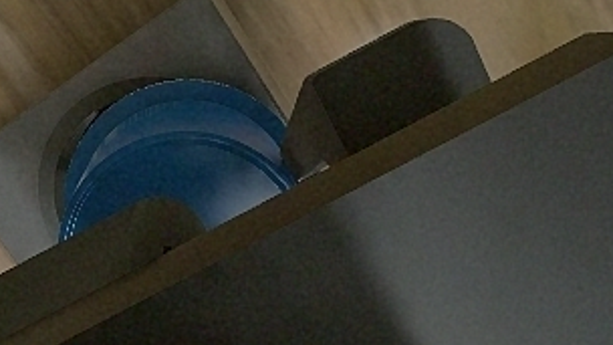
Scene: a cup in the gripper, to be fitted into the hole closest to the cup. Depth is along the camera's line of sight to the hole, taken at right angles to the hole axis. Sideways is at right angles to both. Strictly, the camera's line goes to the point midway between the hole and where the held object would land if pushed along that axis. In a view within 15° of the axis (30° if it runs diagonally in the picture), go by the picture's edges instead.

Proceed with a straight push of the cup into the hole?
Not yet. Swing the cup's back end 6.5° left and 10.5° farther from the camera, pivoting on its leading end. Move the cup 9 mm left and 13 mm farther from the camera. Then slide it straight in.
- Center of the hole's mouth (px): [158, 204]
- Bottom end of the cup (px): [188, 200]
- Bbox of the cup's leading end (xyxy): [67, 79, 308, 312]
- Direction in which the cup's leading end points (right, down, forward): [-0.02, -0.14, 0.99]
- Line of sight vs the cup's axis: 17.7°
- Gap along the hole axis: 11 mm
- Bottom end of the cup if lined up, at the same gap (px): [149, 218]
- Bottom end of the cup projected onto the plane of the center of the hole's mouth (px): [195, 187]
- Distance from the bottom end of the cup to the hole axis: 16 mm
